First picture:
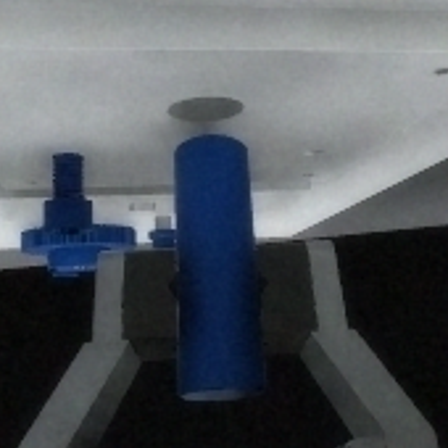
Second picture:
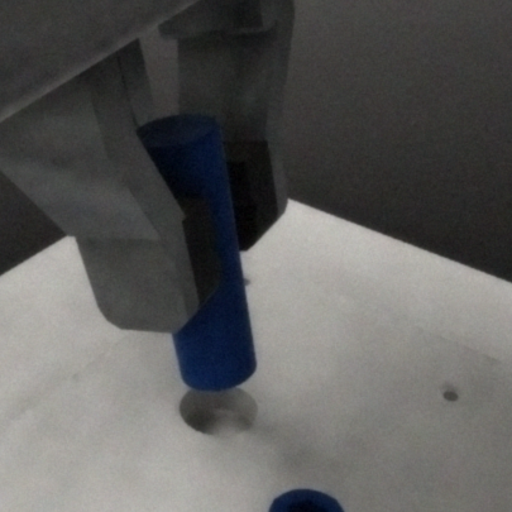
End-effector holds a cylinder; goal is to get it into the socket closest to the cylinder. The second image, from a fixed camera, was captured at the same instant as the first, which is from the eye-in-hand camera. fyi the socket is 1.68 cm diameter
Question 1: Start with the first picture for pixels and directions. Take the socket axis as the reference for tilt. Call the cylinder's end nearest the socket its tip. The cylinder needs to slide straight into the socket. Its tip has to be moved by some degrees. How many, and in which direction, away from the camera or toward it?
13.2 degrees, toward the camera.
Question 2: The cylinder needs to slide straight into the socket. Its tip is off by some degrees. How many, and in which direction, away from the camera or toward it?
13.2 degrees, away from the camera.
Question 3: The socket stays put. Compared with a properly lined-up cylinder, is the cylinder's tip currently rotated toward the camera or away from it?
The tip is rotated 13.2° away from the camera.
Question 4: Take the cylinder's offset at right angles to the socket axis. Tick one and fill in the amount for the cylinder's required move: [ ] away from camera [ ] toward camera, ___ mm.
Away from camera, 0.8 mm
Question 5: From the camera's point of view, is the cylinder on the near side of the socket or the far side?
The near side.
